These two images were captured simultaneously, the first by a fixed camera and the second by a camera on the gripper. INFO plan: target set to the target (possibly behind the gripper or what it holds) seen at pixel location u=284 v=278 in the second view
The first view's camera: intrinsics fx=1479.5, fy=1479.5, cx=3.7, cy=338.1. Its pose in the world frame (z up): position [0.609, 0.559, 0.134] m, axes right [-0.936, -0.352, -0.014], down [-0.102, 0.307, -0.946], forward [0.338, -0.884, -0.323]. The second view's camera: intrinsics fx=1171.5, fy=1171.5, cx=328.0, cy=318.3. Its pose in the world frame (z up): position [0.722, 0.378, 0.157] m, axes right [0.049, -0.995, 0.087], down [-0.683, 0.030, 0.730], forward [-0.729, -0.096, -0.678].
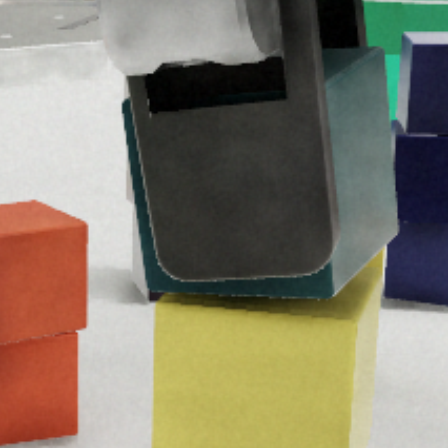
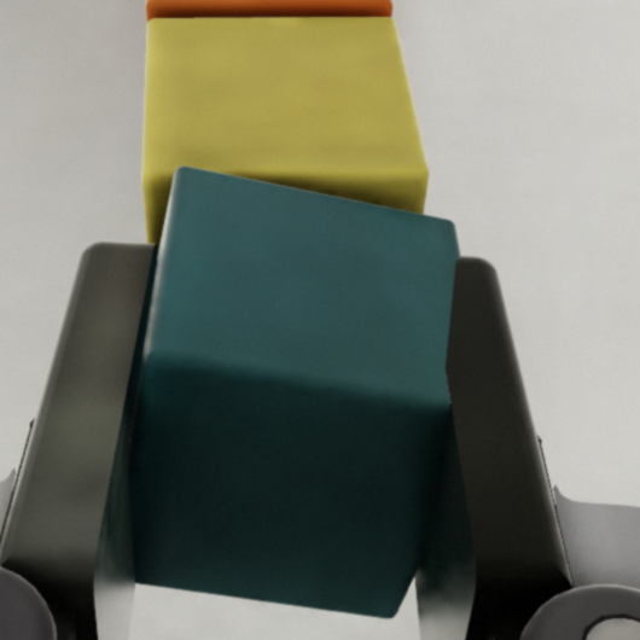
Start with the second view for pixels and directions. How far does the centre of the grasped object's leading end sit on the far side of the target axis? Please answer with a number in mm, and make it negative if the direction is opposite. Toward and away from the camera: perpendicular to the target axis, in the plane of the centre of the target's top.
0.2
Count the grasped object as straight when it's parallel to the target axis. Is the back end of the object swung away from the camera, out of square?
No
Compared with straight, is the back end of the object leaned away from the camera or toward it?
Toward the camera
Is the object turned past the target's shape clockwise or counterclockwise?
clockwise
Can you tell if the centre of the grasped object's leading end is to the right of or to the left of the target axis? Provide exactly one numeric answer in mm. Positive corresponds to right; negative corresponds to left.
0.0
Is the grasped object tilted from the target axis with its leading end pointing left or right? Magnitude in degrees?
Right, 4 deg
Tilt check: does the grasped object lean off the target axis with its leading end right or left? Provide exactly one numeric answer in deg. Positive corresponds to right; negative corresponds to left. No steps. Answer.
4
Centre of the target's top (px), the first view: (272, 283)
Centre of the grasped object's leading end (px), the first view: (274, 263)
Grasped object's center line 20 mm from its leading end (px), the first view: (258, 115)
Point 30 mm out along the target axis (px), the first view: (282, 54)
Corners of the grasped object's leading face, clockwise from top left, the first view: (144, 293), (225, 231), (400, 234), (332, 301)
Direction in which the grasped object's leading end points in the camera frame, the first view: [0.16, 0.93, 0.34]
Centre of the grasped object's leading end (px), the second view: (287, 300)
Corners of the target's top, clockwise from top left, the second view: (138, 176), (433, 171), (405, 362), (156, 370)
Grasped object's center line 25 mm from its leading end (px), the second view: (284, 499)
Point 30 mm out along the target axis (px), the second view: (308, 548)
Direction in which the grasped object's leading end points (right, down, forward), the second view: [-0.02, -0.63, 0.77]
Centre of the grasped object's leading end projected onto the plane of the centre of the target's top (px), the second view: (285, 279)
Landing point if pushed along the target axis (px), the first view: (273, 283)
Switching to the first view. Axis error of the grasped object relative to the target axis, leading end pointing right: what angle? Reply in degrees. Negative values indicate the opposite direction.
8
